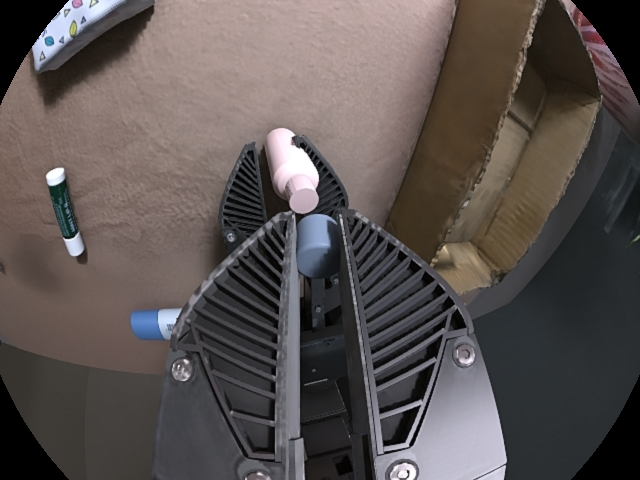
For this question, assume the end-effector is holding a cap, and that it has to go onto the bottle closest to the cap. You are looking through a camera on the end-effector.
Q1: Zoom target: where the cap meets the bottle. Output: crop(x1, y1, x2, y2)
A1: crop(260, 160, 370, 270)
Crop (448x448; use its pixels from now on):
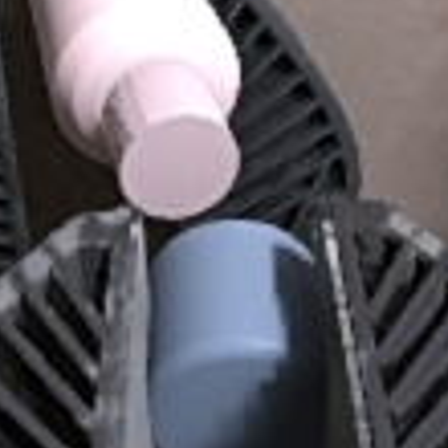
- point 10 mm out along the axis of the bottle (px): (204, 230)
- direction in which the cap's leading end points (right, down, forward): [-0.04, -0.66, 0.75]
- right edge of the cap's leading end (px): (322, 267)
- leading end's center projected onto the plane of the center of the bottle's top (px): (190, 182)
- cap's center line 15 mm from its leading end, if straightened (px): (286, 421)
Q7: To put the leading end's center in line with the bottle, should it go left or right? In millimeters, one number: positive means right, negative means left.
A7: 0
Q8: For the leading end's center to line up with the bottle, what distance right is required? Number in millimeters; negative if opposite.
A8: 0
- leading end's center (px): (233, 289)
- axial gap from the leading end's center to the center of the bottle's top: 16 mm
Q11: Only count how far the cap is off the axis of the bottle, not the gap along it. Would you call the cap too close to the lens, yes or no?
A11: No
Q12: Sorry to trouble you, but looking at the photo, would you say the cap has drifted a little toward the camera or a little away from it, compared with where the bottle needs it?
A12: away
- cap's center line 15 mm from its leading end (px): (240, 422)
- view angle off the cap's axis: 39°
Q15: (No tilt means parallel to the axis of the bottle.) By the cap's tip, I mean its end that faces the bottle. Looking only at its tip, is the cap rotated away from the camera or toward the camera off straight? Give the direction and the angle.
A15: Away from the camera, 5°
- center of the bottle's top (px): (180, 168)
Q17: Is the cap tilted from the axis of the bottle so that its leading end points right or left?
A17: right
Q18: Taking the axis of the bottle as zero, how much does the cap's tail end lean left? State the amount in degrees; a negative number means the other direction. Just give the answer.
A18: 12
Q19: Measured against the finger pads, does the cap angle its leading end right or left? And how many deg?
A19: 0°
